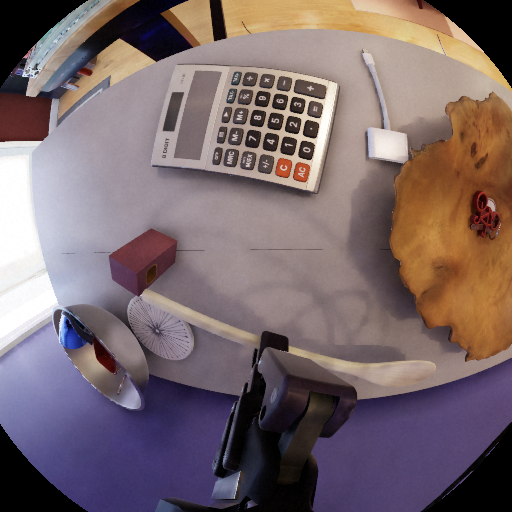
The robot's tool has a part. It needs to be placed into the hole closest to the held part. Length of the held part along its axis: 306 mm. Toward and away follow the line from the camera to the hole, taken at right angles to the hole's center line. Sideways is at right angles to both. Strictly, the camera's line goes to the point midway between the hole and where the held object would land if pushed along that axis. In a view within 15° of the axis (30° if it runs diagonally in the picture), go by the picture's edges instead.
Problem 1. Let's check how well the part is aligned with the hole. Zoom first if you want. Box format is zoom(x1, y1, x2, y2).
zoom(100, 250, 200, 350)
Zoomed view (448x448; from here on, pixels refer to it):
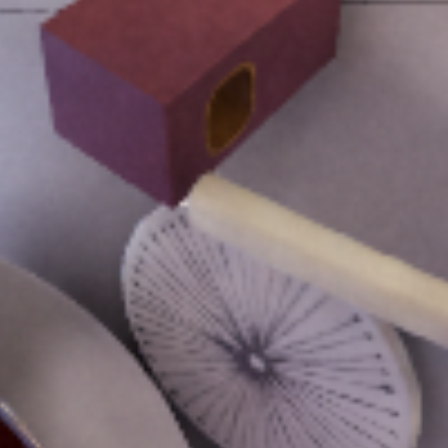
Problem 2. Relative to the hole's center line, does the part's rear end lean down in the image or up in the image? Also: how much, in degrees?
Up, 5.0°
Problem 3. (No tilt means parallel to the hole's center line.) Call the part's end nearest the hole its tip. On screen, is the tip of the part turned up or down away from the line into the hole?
down
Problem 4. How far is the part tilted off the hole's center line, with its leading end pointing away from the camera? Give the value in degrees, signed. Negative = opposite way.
-1.2
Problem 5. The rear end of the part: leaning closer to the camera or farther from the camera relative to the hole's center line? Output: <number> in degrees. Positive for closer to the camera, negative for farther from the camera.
-1.2
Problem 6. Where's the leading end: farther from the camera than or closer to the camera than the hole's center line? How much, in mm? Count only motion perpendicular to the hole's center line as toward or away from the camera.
Closer, 7.5 mm
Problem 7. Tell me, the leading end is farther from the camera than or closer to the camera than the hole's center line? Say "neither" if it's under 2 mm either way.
Closer
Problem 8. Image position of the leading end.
(198, 198)
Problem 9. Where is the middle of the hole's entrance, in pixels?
(230, 108)
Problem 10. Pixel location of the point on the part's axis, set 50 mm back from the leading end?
(437, 303)
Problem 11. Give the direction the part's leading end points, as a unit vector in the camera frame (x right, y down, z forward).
[-0.94, -0.33, 0.01]
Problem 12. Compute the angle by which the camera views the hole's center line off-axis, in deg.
63.2°
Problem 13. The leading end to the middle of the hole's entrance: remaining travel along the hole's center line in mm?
6.6 mm
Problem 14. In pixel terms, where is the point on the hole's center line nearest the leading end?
(256, 123)
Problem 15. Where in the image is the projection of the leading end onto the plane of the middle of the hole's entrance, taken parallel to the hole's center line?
(172, 182)
